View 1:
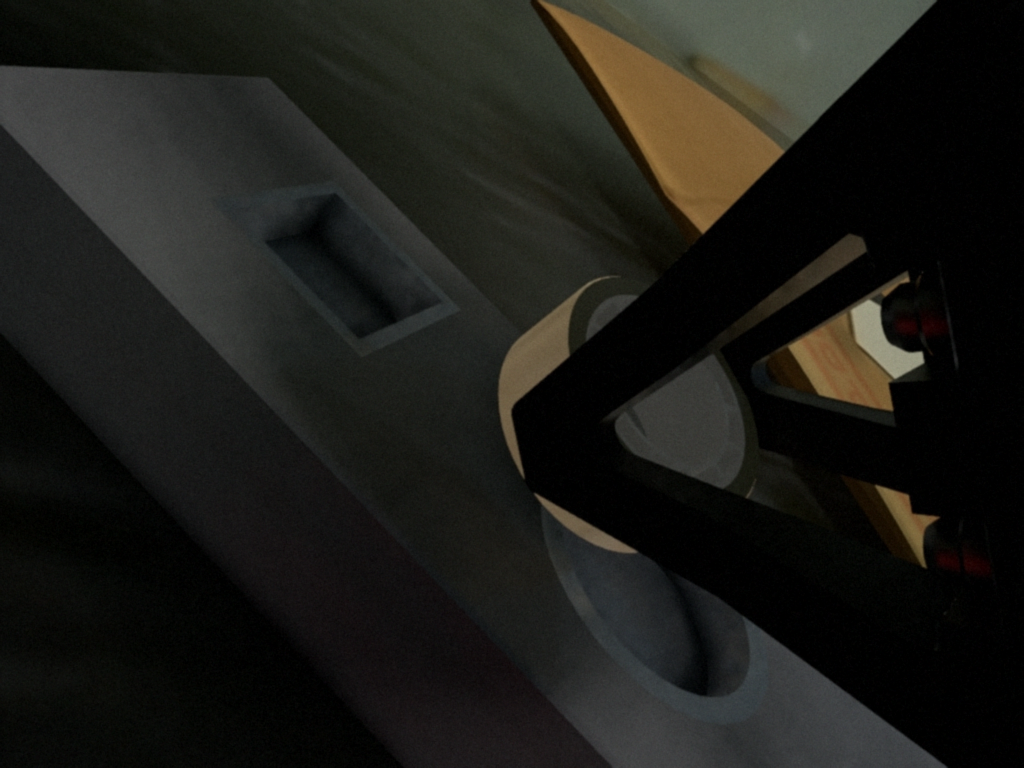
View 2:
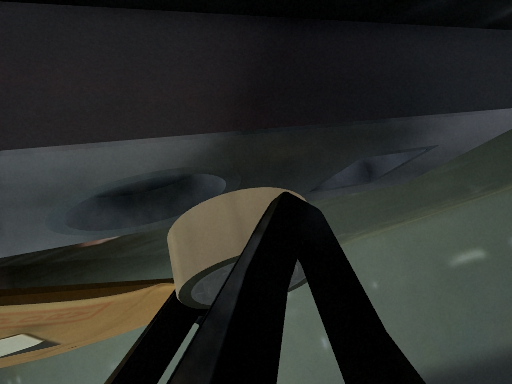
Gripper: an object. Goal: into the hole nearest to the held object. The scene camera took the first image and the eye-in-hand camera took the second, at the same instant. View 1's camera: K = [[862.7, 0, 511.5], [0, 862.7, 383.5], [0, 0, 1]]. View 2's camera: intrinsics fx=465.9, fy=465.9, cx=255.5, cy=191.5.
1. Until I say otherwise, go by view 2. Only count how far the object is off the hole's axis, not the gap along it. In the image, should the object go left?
Yes
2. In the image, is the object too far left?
No
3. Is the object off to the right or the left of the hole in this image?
The right
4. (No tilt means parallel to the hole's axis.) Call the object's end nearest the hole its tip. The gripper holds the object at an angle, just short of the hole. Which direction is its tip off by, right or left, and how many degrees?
Right, 3 degrees
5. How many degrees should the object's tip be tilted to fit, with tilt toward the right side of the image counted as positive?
-3°
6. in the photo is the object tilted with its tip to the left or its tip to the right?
right
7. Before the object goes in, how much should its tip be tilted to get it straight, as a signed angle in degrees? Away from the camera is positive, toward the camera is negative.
-16°
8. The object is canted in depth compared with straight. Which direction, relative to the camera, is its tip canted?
Away from the camera
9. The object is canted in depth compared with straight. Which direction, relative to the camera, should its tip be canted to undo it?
Toward the camera
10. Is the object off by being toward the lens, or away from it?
Away from the lens, 11 mm.
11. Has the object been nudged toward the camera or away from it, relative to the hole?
Away from it
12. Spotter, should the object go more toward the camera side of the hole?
Yes
